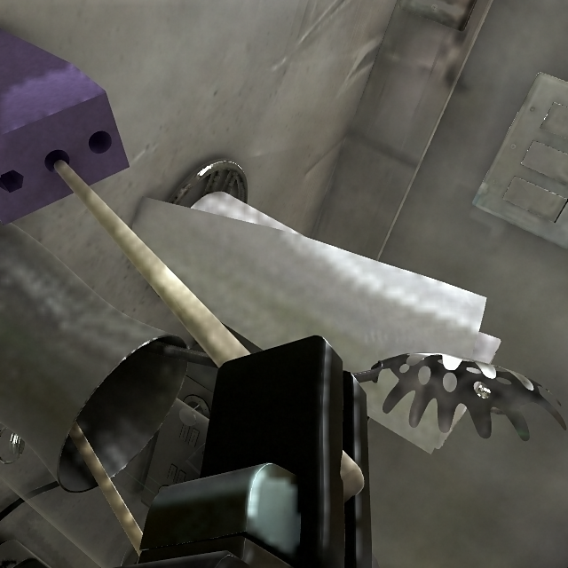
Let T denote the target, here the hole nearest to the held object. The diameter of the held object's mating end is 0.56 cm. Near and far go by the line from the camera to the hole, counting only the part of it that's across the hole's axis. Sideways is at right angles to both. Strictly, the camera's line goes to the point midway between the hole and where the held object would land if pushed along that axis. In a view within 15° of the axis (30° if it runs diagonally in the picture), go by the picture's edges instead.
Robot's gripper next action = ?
Swing the held object's rear end 17 degrees away from the camera, pivoting on its leading end. Then guide it straight in.

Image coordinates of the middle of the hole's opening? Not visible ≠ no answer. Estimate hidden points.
(57, 161)

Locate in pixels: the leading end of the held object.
(59, 165)

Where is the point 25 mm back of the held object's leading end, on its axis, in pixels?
(71, 178)

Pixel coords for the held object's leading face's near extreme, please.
(55, 160)

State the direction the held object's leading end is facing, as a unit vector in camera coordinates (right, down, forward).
[-0.49, -0.37, 0.79]

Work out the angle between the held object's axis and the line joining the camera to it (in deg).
16

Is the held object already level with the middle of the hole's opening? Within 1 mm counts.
Yes

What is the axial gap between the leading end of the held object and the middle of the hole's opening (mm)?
0.9

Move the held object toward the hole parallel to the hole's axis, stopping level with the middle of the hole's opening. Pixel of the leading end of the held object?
(59, 164)
